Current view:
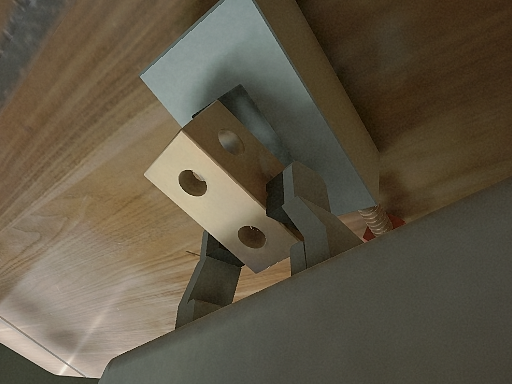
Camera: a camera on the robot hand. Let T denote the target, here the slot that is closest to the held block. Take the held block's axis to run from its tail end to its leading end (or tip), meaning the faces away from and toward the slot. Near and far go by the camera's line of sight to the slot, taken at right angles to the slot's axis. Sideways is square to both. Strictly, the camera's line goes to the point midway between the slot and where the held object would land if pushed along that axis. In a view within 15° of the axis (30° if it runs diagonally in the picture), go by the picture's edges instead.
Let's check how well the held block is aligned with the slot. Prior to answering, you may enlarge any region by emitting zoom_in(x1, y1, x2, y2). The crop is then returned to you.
zoom_in(130, 40, 370, 280)
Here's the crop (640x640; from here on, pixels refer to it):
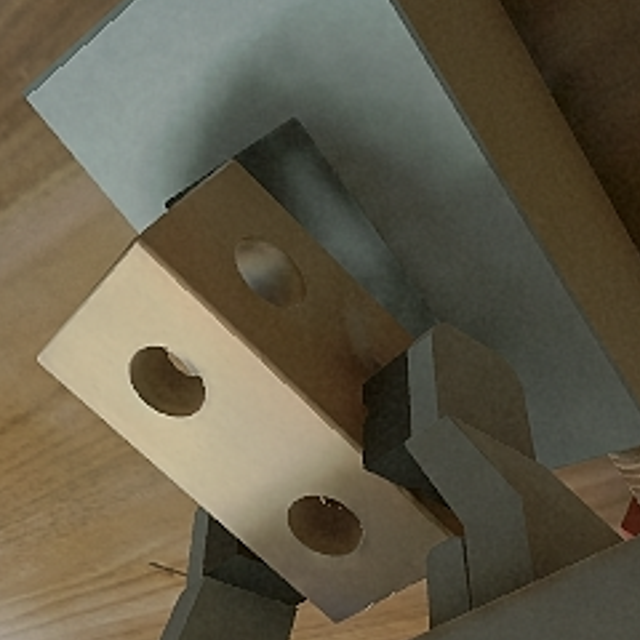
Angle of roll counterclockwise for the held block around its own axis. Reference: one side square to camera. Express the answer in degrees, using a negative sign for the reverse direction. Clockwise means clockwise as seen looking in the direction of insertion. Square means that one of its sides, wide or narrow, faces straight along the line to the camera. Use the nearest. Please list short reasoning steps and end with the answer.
Across its leading end, its midline runs from [181, 215] to [442, 468]
Square to the camera, that would run from [162, 247] to [469, 446]
So it's rolled about 14° clockwise
Answer: -14
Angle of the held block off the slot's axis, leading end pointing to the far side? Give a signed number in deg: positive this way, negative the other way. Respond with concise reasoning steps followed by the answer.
If it were straight, the held block would be seen about 41° from end-on
It's seen about 37° from end-on
Its tail end leans 41 - 37 = 4° to the near side, so its leading end points to the far side
Answer: +4
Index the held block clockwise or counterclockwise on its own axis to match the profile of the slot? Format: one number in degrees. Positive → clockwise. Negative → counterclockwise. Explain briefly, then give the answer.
Across its leading end, its midline runs from [181, 215] to [442, 468]
Matched to the slot, that would run from [208, 192] to [412, 482]
So it's rolled about 13° counterclockwise
Answer: +13
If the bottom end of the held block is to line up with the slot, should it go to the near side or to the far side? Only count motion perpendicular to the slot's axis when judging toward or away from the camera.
near side
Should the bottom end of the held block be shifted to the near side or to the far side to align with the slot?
near side
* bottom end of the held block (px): [317, 347]
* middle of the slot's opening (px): [337, 311]
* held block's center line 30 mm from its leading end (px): [247, 456]
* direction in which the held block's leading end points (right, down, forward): [0.31, -0.56, 0.77]
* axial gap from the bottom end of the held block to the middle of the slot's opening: 8.2 mm
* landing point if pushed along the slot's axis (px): [332, 320]
